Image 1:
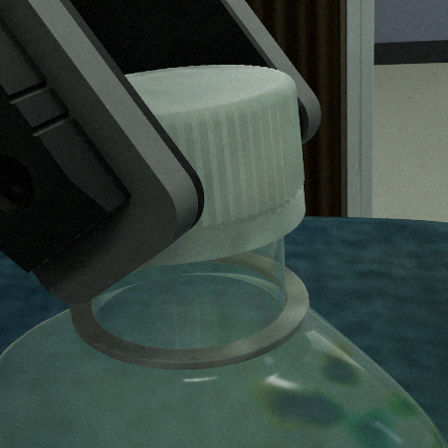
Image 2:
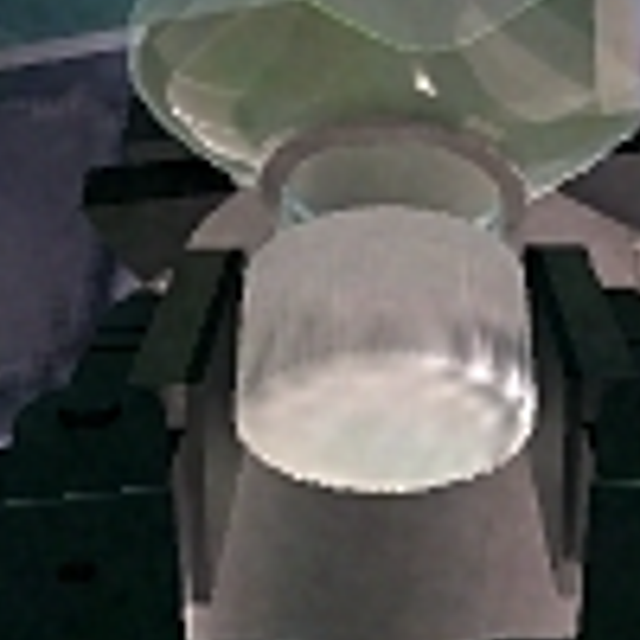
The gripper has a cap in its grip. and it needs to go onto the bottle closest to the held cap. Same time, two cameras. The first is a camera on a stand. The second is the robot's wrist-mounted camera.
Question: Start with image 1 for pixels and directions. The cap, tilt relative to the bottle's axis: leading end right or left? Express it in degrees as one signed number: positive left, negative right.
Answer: -2.2

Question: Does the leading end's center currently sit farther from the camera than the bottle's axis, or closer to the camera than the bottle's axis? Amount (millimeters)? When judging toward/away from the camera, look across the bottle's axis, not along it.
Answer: 0.0 mm

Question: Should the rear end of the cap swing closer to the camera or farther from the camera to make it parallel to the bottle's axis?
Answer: Closer

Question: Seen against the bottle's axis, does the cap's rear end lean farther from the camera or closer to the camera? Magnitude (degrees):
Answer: 4.8° farther
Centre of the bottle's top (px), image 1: [187, 296]
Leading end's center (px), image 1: [180, 219]
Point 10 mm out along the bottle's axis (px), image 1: [182, 229]
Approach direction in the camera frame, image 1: [0.10, 0.93, 0.35]
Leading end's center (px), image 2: [385, 289]
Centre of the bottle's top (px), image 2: [392, 204]
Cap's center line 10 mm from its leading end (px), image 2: [385, 367]
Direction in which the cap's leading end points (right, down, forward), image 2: [-0.03, -0.77, 0.64]
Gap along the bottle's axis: 11.5 mm
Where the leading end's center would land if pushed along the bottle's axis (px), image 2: [391, 203]
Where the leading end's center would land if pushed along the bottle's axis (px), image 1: [185, 296]
